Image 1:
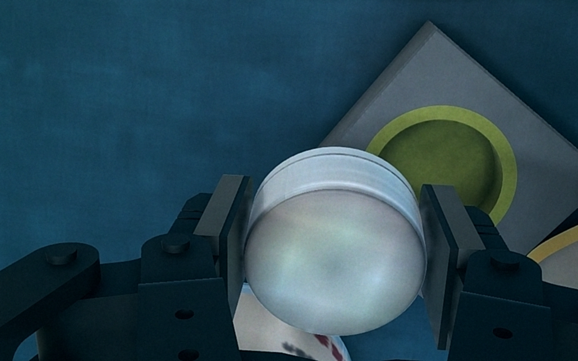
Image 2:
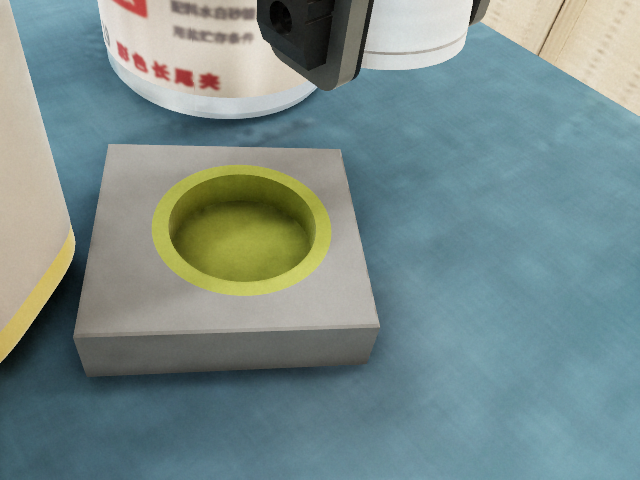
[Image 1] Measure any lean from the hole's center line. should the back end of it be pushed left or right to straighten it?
right
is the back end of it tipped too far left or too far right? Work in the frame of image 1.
left
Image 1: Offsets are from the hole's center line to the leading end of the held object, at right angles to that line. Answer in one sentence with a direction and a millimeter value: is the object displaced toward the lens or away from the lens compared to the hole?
It is displaced 16.7 mm toward the lens.
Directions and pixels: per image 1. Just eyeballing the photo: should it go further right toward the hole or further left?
It should go further right.
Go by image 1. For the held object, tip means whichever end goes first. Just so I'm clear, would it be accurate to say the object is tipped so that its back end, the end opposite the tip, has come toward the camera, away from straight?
No
